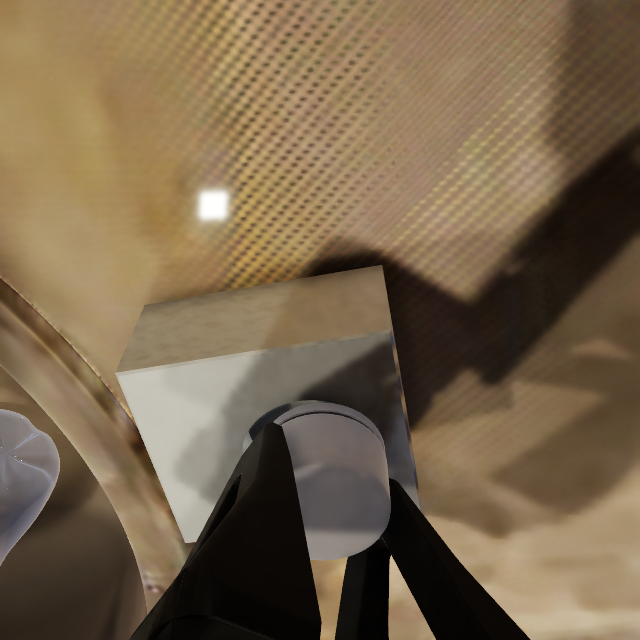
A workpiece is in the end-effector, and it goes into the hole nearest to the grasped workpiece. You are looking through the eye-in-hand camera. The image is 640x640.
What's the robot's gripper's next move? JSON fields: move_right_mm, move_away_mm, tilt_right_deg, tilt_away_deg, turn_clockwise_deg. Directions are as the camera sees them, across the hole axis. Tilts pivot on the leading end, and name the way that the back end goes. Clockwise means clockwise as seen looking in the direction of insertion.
{"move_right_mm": -2.8, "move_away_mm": 3.6, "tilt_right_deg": 0, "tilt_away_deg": 1, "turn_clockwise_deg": 0}

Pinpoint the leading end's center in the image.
(323, 451)

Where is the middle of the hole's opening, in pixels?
(311, 456)

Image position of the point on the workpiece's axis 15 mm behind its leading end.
(322, 494)

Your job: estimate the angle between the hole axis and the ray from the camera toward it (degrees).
41.6

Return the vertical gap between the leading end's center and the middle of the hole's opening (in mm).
2

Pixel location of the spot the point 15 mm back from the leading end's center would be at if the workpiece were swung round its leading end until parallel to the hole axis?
(322, 495)

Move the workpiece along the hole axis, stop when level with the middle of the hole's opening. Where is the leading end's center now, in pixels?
(323, 445)
